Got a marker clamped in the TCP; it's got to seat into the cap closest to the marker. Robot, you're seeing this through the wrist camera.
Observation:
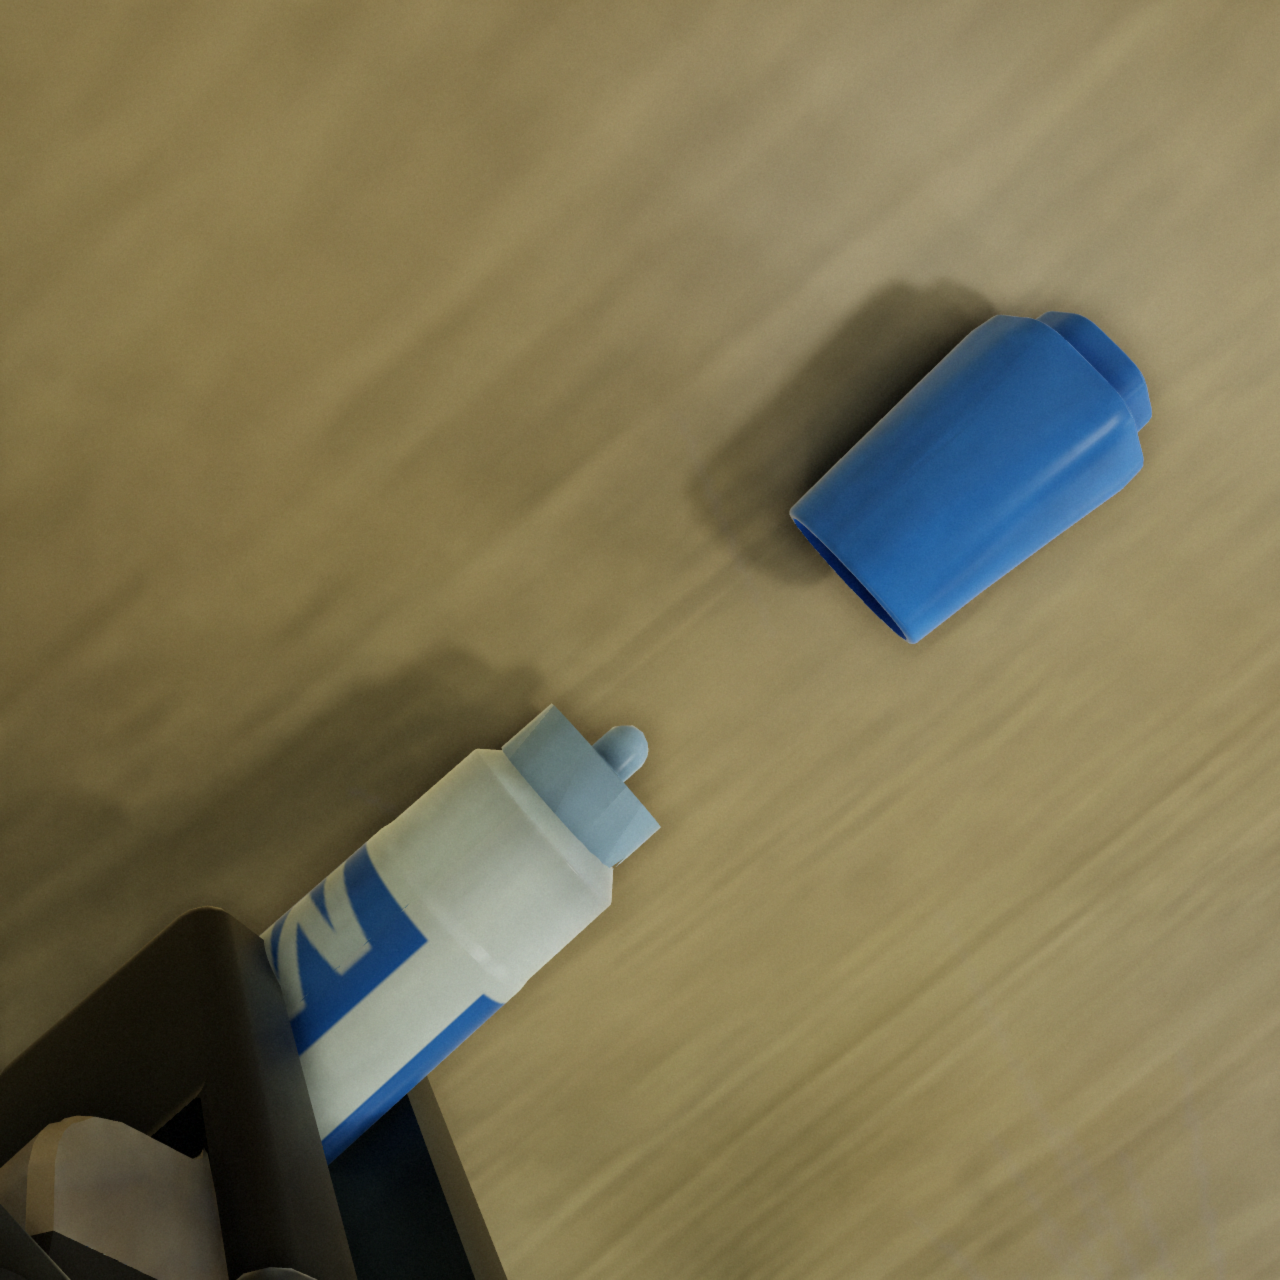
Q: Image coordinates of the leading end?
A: (642, 732)
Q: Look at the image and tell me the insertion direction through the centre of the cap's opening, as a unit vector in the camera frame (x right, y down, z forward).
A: [0.73, -0.67, -0.10]
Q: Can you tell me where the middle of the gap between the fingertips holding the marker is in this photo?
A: (218, 1079)
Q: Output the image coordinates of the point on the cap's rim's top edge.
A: (793, 517)
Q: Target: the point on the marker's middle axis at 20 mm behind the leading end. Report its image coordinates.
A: (460, 894)
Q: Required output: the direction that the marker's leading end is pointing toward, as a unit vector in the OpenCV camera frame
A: [0.75, -0.66, 0.11]
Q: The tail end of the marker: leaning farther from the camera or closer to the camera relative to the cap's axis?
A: closer
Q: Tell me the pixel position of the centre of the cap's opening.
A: (849, 578)
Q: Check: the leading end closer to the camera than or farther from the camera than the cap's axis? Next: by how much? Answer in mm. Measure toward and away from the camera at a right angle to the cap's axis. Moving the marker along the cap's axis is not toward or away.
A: 3.9 mm closer
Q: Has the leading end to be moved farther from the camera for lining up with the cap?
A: yes
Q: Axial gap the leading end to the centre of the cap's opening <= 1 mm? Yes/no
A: no
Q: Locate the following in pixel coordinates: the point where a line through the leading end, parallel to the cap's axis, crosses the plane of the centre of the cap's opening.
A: (835, 558)
